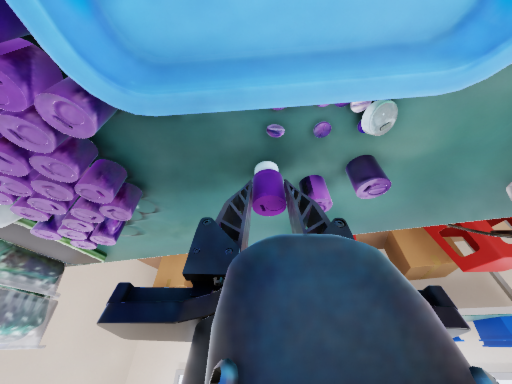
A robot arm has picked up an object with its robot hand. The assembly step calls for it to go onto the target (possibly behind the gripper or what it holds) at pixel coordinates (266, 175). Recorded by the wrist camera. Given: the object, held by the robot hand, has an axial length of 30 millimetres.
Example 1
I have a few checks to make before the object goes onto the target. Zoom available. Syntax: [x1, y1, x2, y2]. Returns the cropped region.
[220, 130, 320, 230]
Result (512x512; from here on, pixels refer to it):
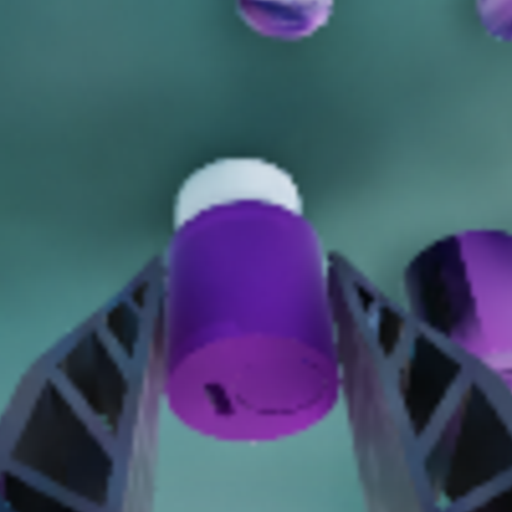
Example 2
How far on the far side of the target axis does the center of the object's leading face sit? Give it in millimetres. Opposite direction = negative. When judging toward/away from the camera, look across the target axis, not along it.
-2
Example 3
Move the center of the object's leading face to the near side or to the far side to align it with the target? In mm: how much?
far side, 2 mm
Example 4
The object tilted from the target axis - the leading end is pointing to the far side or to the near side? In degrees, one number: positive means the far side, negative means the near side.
2
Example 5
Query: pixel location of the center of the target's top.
(239, 233)
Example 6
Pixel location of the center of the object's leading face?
(243, 257)
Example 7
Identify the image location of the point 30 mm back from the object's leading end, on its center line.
(253, 392)
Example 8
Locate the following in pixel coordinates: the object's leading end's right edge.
(321, 251)
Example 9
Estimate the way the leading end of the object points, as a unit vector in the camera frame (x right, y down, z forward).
[-0.01, -0.74, 0.67]
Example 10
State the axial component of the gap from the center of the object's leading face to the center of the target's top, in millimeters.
8 mm
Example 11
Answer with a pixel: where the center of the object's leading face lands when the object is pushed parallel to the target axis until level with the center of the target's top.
(241, 223)
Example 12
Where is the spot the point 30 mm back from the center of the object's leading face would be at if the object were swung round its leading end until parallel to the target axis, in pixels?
(253, 397)
